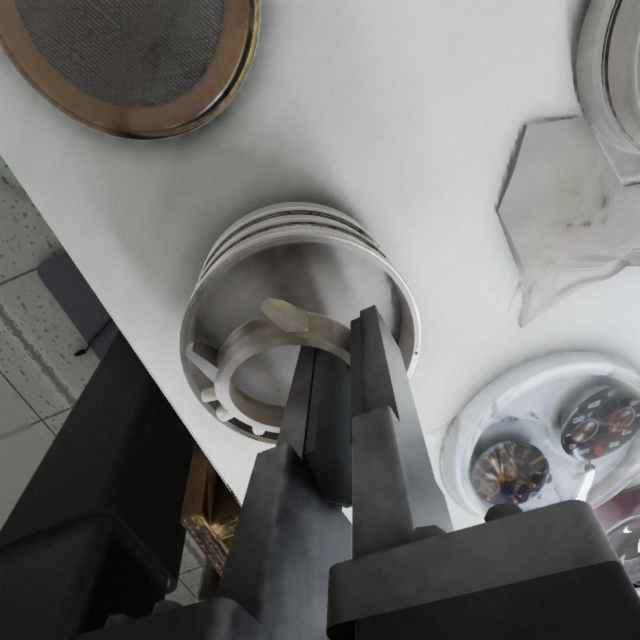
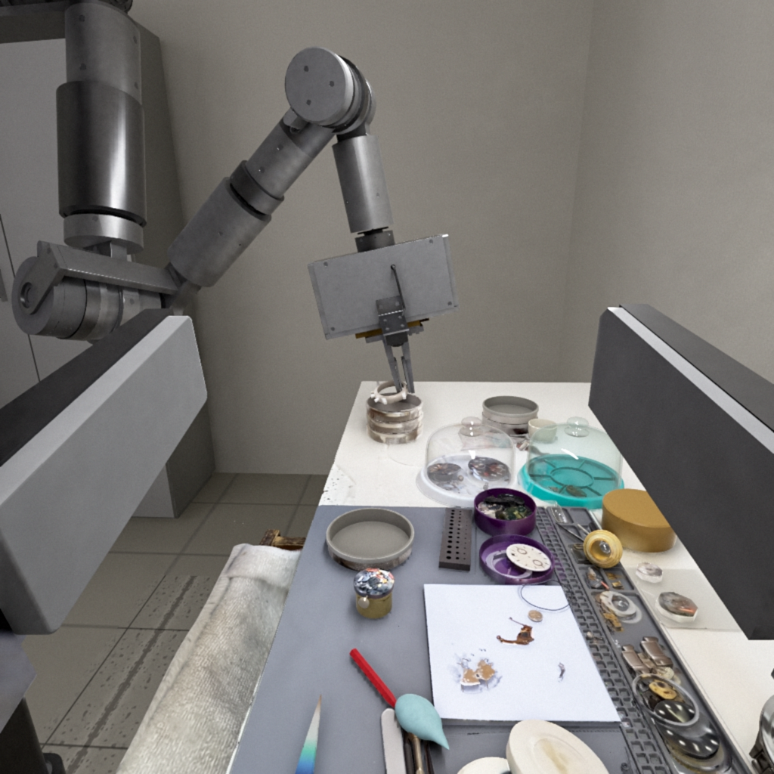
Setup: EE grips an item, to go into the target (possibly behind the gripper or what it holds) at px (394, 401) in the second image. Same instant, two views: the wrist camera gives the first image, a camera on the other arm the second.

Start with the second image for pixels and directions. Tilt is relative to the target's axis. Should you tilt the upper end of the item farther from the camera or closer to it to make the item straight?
farther

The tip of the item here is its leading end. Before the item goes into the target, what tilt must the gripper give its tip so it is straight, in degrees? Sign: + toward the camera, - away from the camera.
+13°

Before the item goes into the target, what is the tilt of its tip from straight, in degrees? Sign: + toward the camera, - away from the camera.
-13°

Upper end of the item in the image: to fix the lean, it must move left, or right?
right

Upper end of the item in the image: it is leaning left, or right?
left

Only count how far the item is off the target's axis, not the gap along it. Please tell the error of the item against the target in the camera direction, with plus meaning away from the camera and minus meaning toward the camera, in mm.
+2.3 mm

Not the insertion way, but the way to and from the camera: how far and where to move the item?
2.3 mm closer to the camera

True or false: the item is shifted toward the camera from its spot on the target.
False

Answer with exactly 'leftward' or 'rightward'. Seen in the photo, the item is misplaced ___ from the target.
leftward

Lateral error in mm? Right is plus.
-2.9 mm
